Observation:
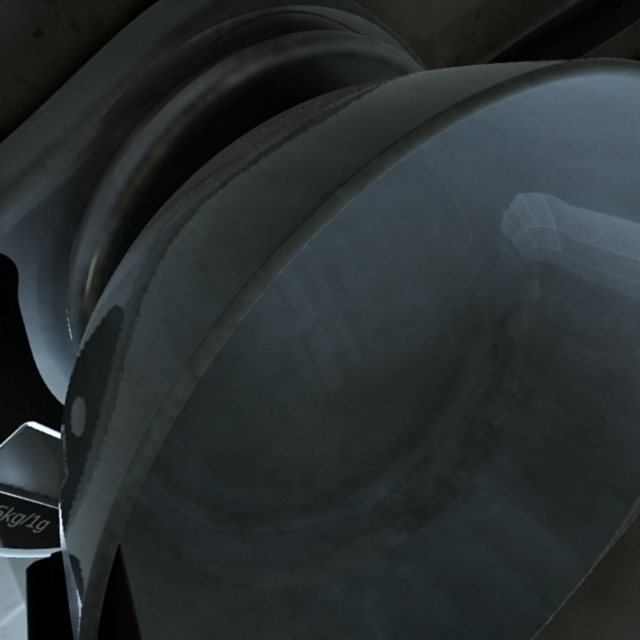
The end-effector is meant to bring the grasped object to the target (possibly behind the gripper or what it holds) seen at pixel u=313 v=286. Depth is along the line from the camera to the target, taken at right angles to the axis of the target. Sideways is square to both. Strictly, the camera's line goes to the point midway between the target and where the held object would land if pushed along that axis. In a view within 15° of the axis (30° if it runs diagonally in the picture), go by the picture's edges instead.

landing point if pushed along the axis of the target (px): [299, 333]

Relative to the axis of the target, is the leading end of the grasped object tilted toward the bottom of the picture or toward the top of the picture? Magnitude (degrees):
down, 1 degree
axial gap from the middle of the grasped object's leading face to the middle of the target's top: 14.4 mm
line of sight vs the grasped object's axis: 46 degrees
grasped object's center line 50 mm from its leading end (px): [440, 449]
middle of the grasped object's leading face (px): [327, 357]

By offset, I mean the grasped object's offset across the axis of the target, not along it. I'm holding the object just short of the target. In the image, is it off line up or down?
down

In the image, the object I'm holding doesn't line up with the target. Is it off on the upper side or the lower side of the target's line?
lower

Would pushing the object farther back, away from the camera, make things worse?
Yes
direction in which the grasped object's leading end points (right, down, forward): [-0.54, -0.41, 0.73]

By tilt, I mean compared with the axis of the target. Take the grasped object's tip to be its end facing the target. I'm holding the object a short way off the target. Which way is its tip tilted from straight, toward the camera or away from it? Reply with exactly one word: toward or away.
away

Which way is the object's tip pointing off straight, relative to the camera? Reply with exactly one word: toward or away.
away
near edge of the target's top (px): [155, 146]
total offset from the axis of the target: 17.3 mm
